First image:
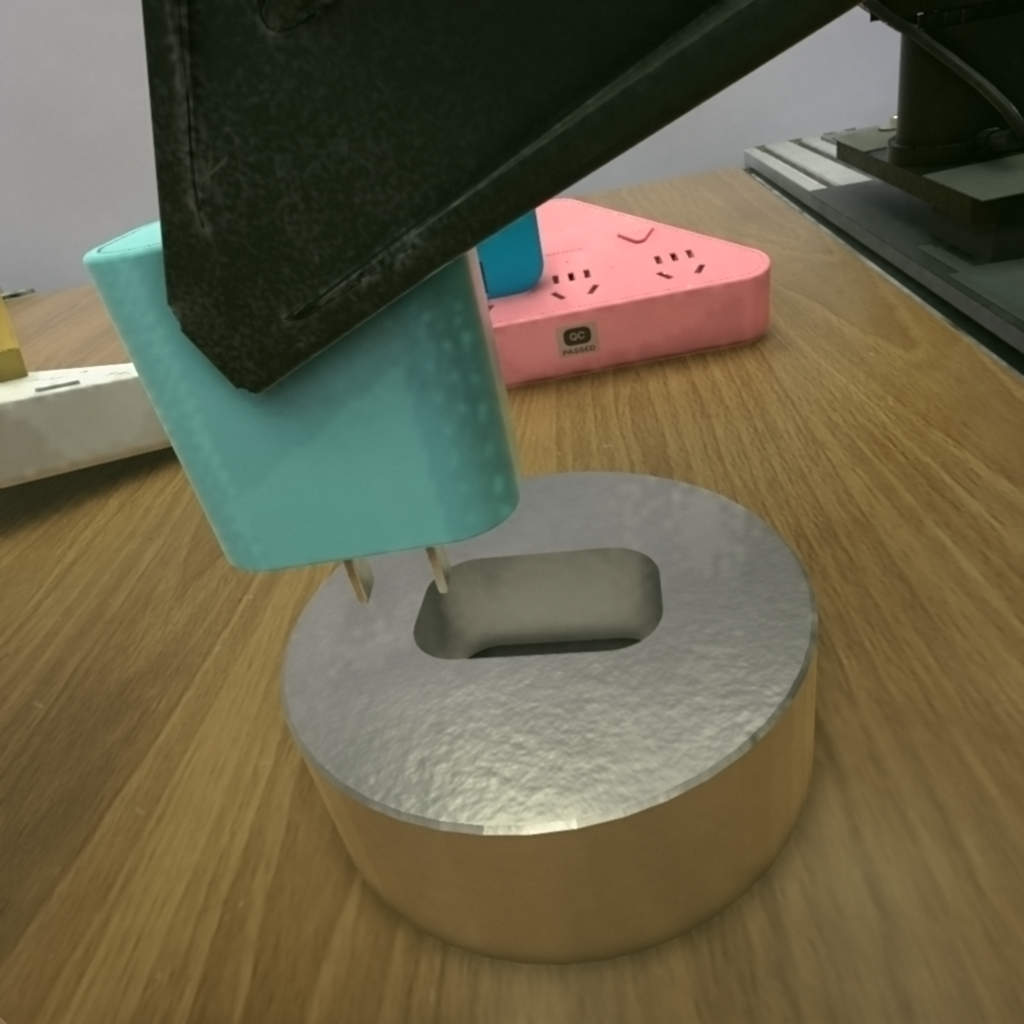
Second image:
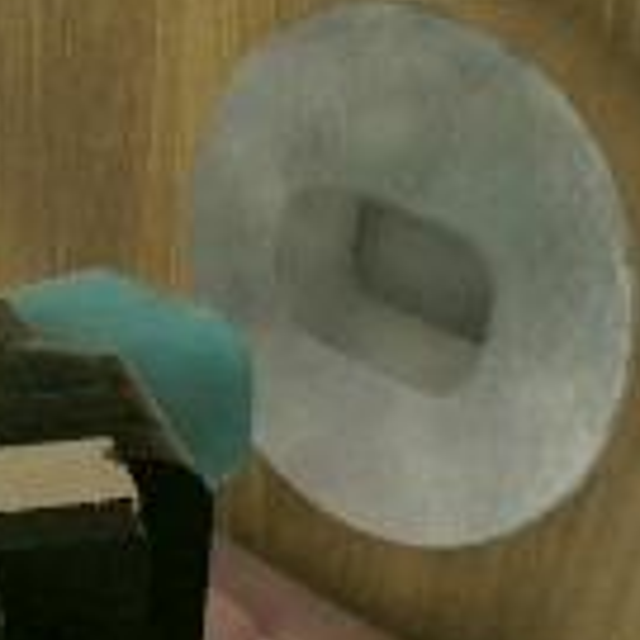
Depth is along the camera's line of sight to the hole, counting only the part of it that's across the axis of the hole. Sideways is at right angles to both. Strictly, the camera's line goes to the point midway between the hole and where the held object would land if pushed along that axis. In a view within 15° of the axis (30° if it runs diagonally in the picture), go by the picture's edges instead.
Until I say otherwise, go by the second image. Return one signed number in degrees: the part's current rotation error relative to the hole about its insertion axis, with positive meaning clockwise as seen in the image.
-6
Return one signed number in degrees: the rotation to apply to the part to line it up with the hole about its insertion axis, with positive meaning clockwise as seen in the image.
6
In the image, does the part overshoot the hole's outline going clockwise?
No.
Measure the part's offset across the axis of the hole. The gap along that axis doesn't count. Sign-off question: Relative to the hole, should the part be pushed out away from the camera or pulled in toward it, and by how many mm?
In toward the camera, 21.9 mm
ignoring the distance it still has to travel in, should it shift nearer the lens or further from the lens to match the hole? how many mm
nearer the lens, 21.9 mm
